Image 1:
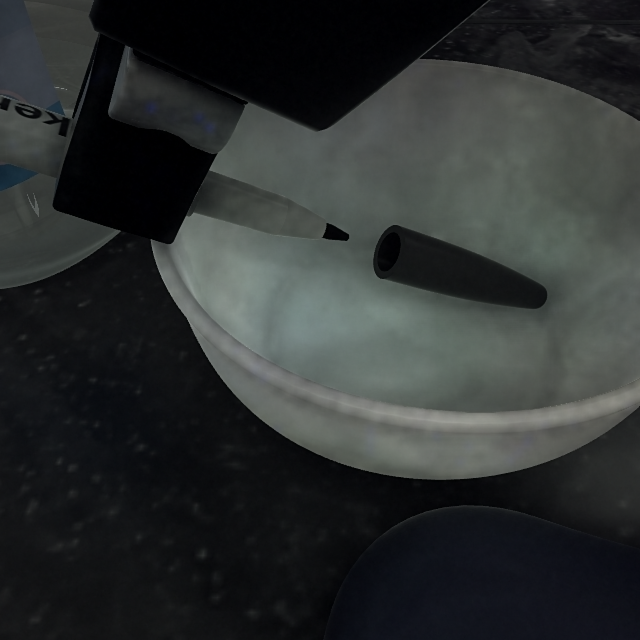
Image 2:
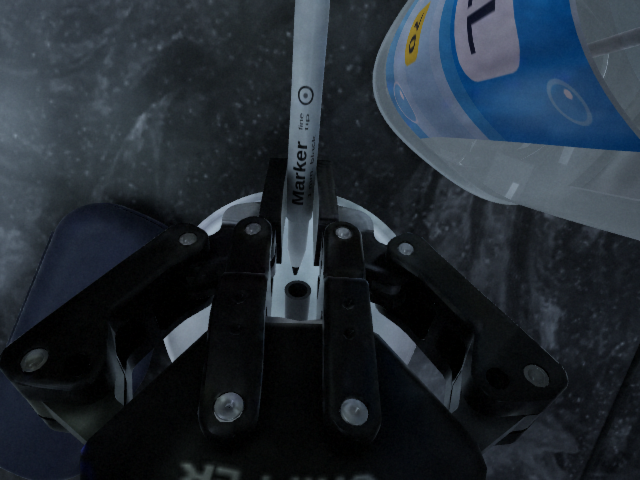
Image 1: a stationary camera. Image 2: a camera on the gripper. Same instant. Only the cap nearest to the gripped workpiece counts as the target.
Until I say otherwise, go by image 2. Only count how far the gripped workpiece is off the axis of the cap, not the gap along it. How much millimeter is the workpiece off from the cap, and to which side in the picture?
1.6 mm to the left
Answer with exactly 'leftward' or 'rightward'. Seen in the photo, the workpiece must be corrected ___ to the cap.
rightward
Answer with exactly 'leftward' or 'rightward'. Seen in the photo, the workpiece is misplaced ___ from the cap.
leftward
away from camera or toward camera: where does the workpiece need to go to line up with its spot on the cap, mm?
away from camera, 1.6 mm
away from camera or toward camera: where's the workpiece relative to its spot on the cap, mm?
toward camera, 1.6 mm
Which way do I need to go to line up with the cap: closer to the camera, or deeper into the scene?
Deeper into the scene.
